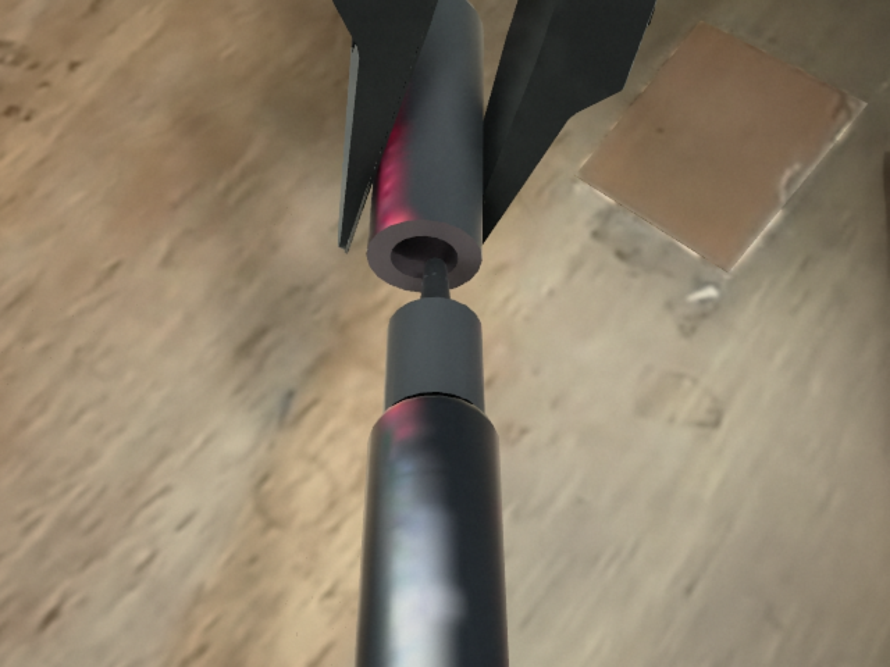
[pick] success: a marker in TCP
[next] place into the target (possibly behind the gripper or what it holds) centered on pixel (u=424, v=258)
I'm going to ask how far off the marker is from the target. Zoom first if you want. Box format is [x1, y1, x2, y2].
[320, 190, 630, 500]
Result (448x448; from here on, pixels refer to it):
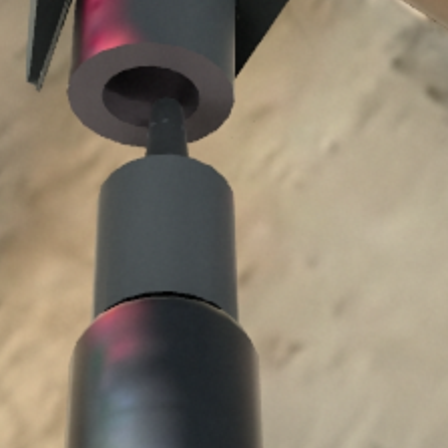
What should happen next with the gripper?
Swing the marker's back end 9.9° away from the viewer, pivoting on its leading end. Then guide it straight in.
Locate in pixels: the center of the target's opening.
x=150, y=97
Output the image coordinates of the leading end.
x=166, y=107
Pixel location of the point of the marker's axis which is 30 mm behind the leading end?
x=164, y=366
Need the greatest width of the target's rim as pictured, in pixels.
98 px
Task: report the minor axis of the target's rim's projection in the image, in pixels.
62 px
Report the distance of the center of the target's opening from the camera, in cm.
13.5 cm
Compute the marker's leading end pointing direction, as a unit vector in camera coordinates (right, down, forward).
[0.00, -0.71, 0.70]
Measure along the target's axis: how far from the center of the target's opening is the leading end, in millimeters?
1.3 mm
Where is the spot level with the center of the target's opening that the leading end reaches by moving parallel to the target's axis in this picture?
x=167, y=96
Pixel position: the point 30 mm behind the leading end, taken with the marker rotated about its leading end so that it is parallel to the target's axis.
x=154, y=402
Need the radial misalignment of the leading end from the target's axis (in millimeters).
1.5 mm
